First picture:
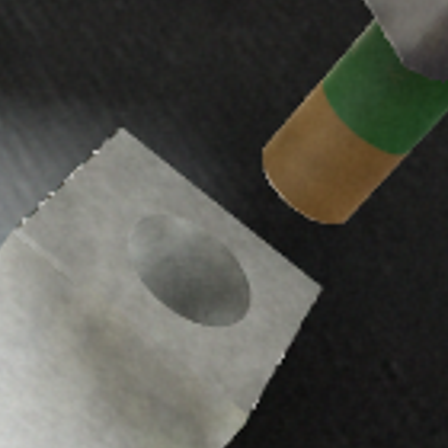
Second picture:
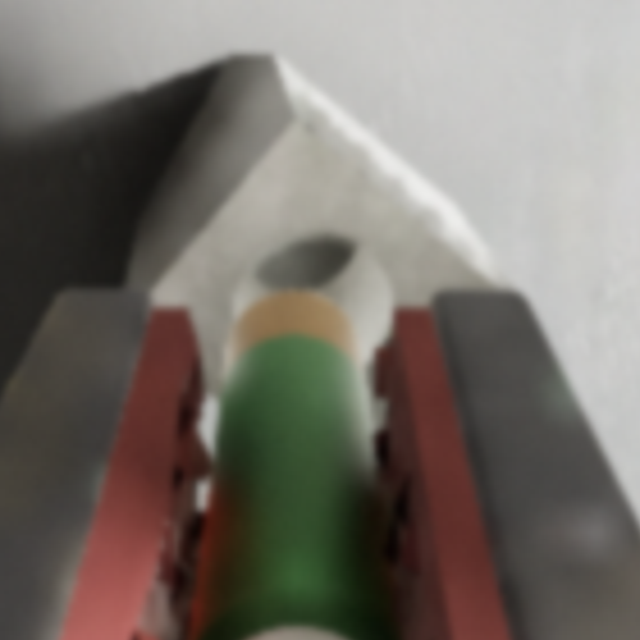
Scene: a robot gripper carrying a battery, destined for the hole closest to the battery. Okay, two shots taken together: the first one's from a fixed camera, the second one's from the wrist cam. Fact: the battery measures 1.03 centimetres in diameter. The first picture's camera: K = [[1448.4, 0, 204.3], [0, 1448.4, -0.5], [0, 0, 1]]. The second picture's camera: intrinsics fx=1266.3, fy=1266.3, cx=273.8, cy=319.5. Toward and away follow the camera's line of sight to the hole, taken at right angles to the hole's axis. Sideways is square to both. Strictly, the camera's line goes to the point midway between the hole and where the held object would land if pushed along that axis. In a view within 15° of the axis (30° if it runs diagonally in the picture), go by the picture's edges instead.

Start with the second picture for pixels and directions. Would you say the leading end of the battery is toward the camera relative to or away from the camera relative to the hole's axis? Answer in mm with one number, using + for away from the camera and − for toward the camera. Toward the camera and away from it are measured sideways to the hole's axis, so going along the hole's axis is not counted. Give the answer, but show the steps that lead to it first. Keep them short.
The second picture: leading end at (293, 346), hole at (313, 309)
The first picture: leading end at (296, 192), hole at (190, 269)
Let g be the gap along the axis, d the offset away from the second picture's camera, and s the offset to the right in the second picture
s ≈ -2.2 mm
In the second picture it looks 2.4 mm out along the axis: 0.33 g + 0.94 d + 0.03 s = 2.4
In the first picture it looks 11.9 mm out along the axis: 0.81 g + 0.37 d - 0.46 s = 11.9
Solving: g = 14.6 mm, d = -2.5 mm
Answer: -2.5

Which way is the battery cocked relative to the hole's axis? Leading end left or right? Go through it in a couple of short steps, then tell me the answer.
Leading end at (293, 346)
30 mm back along its center line: (295, 540)
If it were straight, that would be at (325, 538)
The difference has a component of 30.0 px left
At about 18.09 px/mm, that's 30.0 / 18.09 = 1.7 mm
Its rear end leans asin(1.7 / 30) = 3° that way, so its leading end points right
Answer: Right

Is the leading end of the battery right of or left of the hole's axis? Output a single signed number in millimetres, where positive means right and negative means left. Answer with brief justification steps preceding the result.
Leading end at (293, 346), hole at (313, 309)
Gap along the axis ≈ 14.6 mm
Pushed straight in, it lands at (283, 288)
Its miss has a component of 25.2 px left
Scale that way ≈ 11.27 px/mm
Offset = 25.2 / 11.27 = 2.2 mm
Answer: -2.2
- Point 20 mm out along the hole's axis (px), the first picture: (299, 132)
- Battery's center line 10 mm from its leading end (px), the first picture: (360, 121)
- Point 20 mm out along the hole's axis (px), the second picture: (333, 397)
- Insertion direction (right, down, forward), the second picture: [-0.05, -0.33, 0.94]
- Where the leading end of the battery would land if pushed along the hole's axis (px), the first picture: (217, 289)

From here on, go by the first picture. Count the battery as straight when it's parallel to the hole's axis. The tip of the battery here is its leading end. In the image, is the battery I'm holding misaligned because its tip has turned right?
No
